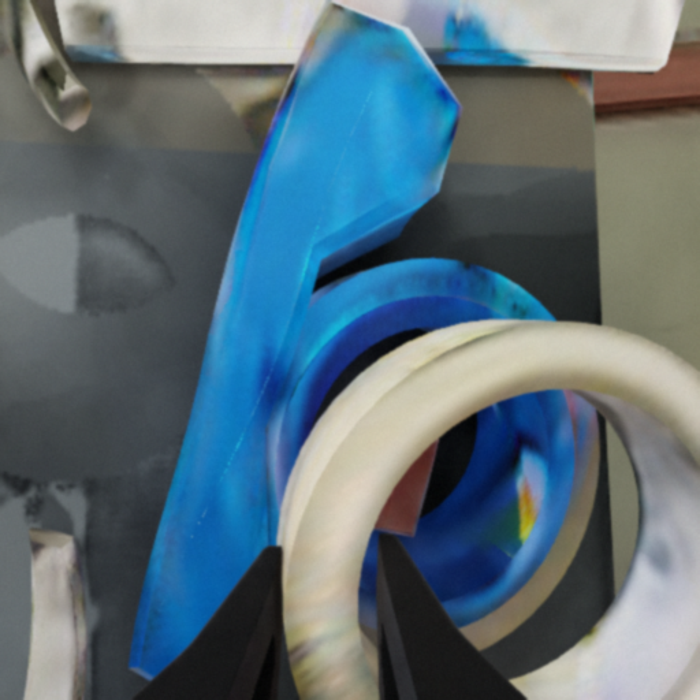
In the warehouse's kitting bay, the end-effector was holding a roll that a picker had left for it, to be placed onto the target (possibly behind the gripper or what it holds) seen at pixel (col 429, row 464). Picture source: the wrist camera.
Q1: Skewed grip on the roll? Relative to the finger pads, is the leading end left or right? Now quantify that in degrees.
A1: Left, 14 deg
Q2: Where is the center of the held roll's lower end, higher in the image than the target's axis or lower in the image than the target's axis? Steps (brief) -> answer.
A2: Leading end at [497, 532], target at [429, 464]
Gap along the axis ≈ 23.5 mm
Pushed straight on, it lands at [462, 505]
Its miss has a component of 42.3 px down in the image
Scale that way ≈ 3.81 px/mm
Offset = 42.3 / 3.81 = 11.1 mm
=> Lower
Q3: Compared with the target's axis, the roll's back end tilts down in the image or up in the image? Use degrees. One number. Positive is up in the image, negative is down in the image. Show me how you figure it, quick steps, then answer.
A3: Leading end at [497, 532]
20 mm back along its center line: [547, 572]
If it were straight, that would be at [538, 563]
The difference has a component of 9.3 px down in the image
At about 5.2 px/mm, that's 9.3 / 5.2 = 1.8 mm
Its back end leans asin(1.8 / 20) = 5° that way, so its leading end points up in the image
=> -5
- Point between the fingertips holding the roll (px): [330, 564]
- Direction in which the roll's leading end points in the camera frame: [-0.24, -0.09, 0.97]
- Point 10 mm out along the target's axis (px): [441, 472]
